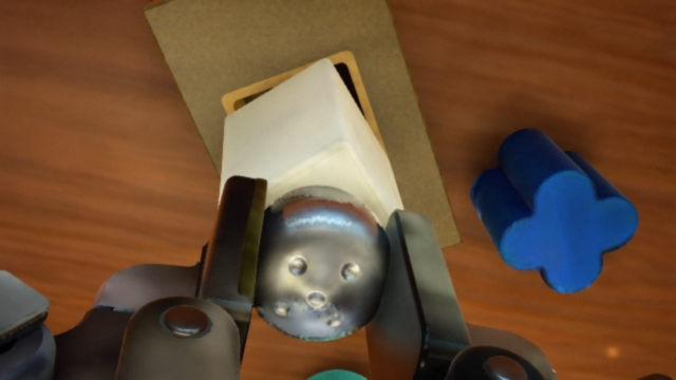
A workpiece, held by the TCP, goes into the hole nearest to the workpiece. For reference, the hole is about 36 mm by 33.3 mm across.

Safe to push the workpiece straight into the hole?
No. Twist the workpiece 11° clockwise, as seen from its tail end. Shift the workpiece 3.3 mm away from the camera. Then push it straight in.
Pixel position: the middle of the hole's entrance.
[310, 140]
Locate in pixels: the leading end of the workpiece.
[308, 141]
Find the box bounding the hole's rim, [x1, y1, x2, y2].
[230, 60, 385, 212]
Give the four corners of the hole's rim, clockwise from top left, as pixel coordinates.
[230, 101], [345, 60], [385, 176], [278, 212]
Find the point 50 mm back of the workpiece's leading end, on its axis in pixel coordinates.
[314, 219]
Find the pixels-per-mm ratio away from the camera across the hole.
3.4
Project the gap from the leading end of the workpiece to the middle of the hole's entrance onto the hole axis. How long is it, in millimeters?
10.0 mm
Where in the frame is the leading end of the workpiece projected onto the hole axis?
[311, 152]
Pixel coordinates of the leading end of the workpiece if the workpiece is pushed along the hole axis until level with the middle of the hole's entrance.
[308, 129]
